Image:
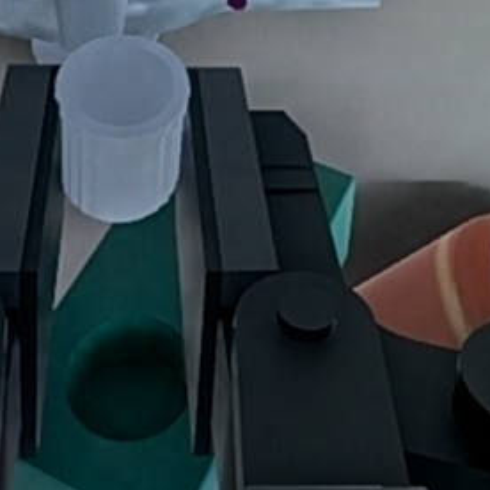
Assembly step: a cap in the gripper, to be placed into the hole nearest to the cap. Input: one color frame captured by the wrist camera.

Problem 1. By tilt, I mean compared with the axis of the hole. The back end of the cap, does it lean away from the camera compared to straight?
No

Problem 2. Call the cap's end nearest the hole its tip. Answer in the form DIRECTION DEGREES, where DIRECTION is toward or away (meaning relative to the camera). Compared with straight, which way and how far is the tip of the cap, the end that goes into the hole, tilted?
away 2

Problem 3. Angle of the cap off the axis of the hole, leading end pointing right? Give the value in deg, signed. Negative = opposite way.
-4

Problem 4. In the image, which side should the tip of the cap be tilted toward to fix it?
Right

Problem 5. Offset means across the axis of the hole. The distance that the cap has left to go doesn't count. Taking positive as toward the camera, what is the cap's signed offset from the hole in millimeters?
-10.9 mm

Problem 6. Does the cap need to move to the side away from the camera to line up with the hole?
No

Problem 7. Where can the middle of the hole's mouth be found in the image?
(130,375)

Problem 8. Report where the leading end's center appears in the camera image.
(119,178)

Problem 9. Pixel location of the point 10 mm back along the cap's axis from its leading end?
(121,124)

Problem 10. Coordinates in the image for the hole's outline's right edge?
(196,367)

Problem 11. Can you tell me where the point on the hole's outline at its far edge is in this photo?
(126,315)

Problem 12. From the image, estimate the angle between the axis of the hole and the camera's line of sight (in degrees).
30

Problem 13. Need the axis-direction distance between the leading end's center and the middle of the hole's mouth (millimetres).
24.4

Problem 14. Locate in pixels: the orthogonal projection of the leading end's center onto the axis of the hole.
(121,258)

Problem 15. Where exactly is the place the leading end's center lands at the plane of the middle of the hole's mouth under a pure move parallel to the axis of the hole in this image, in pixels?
(127,296)
